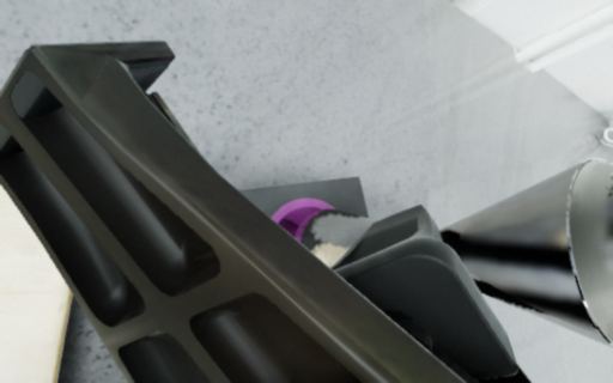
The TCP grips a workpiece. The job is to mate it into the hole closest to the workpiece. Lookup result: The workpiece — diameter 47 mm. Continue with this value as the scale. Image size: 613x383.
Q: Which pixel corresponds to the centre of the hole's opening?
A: (313, 257)
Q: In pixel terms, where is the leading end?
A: (332, 255)
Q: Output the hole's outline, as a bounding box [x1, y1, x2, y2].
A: [267, 206, 352, 311]
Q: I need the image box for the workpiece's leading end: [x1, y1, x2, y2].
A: [290, 209, 368, 304]
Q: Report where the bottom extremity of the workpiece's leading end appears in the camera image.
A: (336, 303)
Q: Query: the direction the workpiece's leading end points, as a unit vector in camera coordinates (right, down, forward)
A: [-0.48, 0.17, 0.86]
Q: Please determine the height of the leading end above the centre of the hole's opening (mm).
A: 6.0 mm
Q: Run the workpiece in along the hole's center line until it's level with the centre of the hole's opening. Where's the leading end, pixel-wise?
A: (325, 256)
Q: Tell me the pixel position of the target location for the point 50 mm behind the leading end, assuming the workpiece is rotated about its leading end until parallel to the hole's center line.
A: (411, 247)
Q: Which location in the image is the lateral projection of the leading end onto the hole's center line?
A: (320, 256)
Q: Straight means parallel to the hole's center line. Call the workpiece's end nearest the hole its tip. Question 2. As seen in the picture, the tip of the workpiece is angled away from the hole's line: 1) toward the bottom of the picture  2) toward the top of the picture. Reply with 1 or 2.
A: 2
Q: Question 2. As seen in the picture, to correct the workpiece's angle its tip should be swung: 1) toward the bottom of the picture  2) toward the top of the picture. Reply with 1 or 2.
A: 1
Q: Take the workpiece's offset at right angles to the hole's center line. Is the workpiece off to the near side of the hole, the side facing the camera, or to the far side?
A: far
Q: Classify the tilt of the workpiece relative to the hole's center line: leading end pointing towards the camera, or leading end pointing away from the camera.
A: Away
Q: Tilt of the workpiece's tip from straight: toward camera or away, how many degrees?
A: Away, 5°
